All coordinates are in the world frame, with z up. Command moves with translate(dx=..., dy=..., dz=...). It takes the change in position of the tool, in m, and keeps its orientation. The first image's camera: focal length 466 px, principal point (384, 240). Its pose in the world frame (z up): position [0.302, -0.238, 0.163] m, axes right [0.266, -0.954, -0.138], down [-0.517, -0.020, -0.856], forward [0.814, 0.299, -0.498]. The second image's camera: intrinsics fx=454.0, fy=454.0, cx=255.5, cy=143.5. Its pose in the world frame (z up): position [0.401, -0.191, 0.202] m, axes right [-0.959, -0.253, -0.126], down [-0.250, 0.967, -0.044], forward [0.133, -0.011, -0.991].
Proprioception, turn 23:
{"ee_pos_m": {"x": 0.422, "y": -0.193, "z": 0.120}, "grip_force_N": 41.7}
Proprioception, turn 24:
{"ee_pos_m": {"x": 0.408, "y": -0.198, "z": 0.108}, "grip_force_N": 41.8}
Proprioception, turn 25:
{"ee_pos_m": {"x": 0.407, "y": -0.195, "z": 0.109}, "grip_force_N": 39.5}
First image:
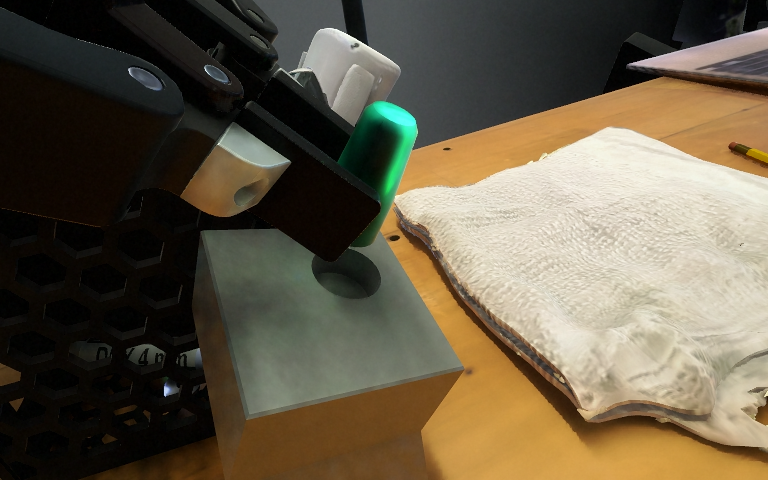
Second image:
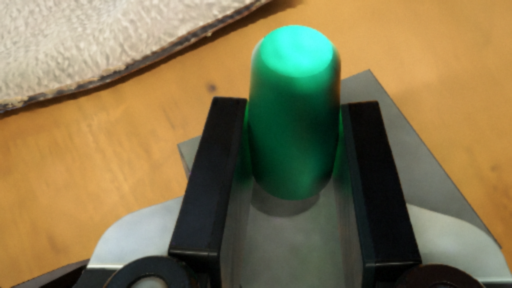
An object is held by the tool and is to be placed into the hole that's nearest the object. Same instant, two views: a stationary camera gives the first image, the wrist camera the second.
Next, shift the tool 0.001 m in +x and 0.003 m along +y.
translate(dx=0.001, dy=0.003, dz=0.000)
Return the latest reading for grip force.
39.5 N
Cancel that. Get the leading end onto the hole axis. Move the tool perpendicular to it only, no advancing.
translate(dx=0.002, dy=-0.004, dz=-0.002)
